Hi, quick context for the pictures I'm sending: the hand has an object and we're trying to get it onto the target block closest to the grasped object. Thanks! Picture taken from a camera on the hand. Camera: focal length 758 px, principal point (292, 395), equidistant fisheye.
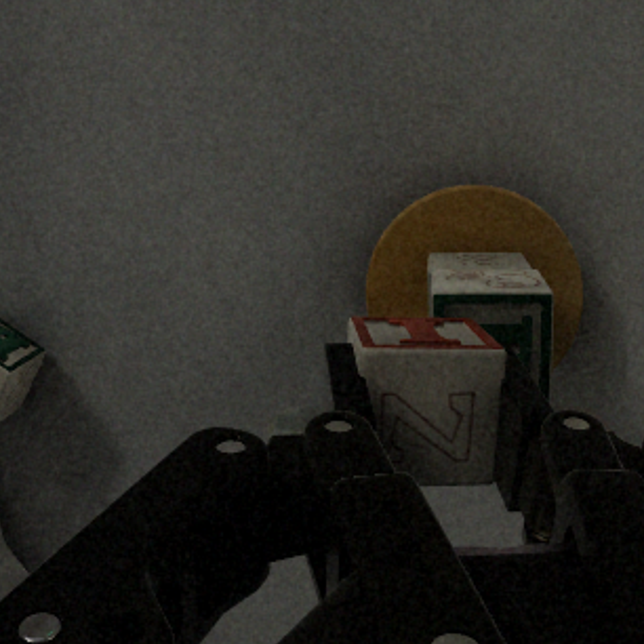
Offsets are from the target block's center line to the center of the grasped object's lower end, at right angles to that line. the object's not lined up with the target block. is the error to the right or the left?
to the left

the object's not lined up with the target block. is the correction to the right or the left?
to the right

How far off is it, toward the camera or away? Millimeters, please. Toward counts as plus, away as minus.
-3.9 mm

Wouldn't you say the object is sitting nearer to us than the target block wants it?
No

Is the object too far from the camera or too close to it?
Too far from the camera, by 3.9 mm.

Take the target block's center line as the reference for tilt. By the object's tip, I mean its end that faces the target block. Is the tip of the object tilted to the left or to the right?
The tip is tilted to the left.

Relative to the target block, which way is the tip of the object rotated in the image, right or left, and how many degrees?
Left, 11 degrees

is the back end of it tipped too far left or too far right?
right

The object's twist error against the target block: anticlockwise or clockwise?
The twist error is clockwise.
